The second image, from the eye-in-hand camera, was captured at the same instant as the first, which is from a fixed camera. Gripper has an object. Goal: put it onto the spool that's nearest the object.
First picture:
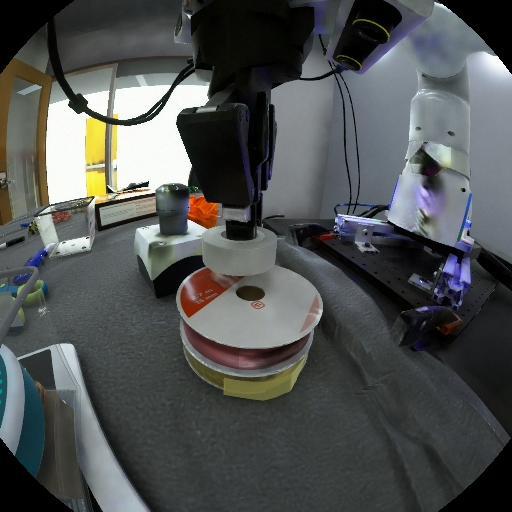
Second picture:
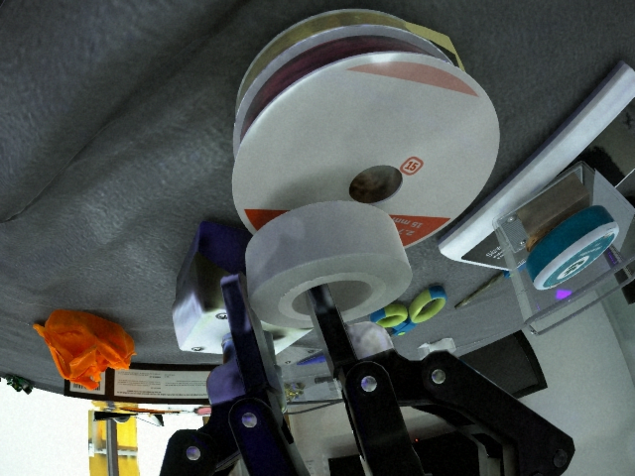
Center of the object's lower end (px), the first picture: [239, 258]
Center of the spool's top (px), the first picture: [250, 292]
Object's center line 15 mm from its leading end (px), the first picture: [239, 239]
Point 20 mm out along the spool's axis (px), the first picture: [252, 265]
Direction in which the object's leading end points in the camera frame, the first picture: [-0.05, 0.91, 0.41]
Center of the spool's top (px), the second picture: [376, 187]
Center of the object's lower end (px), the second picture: [322, 250]
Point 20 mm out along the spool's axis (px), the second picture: [394, 232]
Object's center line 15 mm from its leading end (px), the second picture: [330, 288]
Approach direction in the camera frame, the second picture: [-0.17, -0.80, 0.57]
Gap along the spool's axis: 12.7 mm
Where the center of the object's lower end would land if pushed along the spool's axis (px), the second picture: [316, 223]
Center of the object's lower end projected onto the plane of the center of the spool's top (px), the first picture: [238, 273]
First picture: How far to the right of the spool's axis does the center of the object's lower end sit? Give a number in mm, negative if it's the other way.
-9.4
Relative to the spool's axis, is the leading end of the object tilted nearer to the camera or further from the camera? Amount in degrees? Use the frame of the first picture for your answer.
Nearer, 0.4°
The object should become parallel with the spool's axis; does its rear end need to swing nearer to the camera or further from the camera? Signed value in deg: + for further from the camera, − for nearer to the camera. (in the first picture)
-0.4
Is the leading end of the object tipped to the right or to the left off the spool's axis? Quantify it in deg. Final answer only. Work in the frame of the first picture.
Right, 1.5°
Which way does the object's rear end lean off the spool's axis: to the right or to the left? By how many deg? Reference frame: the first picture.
Left, 1.5°
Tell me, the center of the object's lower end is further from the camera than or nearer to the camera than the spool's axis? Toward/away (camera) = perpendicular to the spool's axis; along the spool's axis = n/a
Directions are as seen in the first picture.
Further
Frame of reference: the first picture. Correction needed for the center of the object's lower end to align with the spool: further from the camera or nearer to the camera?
Nearer
